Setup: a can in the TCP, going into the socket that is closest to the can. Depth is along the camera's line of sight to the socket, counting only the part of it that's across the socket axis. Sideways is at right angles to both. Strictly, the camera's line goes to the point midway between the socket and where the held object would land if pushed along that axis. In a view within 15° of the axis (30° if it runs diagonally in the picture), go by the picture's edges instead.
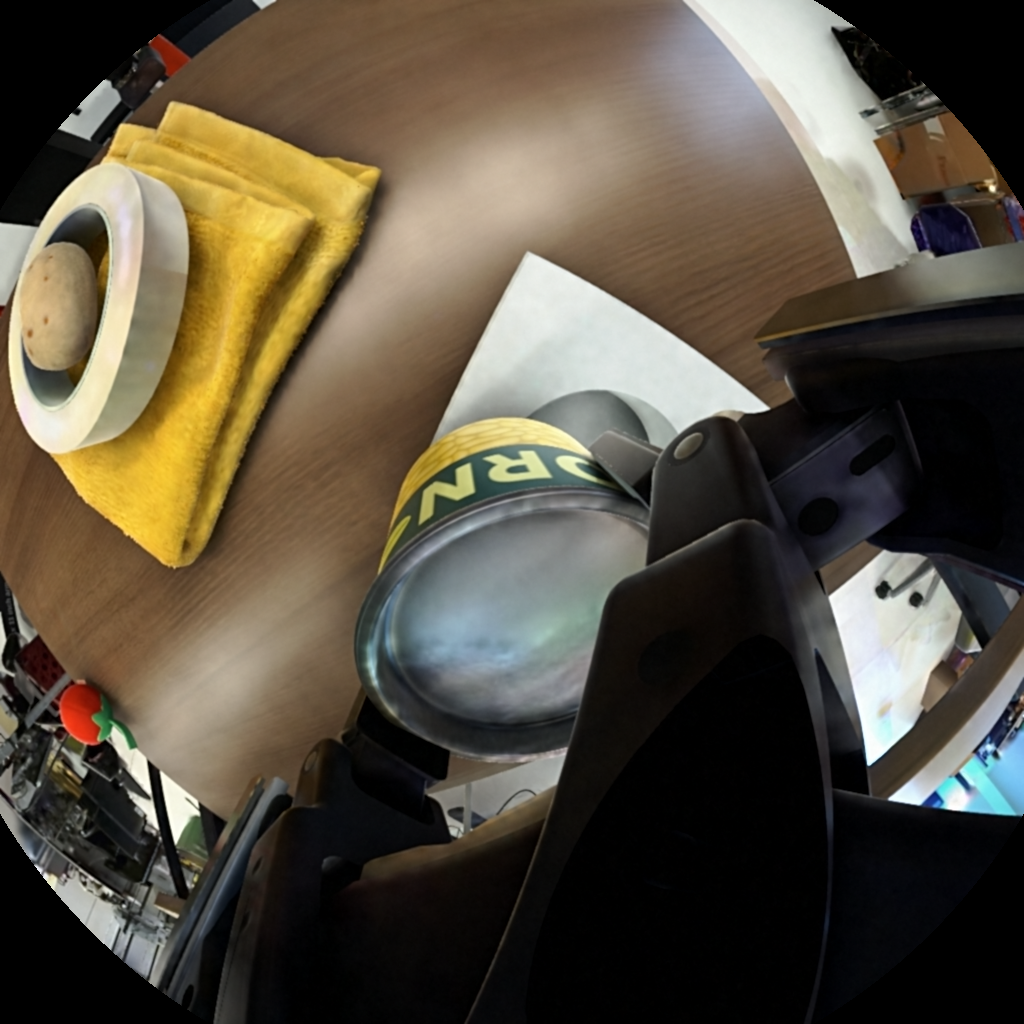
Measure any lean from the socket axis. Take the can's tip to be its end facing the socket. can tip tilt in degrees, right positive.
-2

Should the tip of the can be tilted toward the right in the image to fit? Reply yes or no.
yes

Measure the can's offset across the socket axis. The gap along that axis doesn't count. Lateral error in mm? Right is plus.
-28.0 mm

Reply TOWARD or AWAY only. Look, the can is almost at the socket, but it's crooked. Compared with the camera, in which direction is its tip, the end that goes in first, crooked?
TOWARD
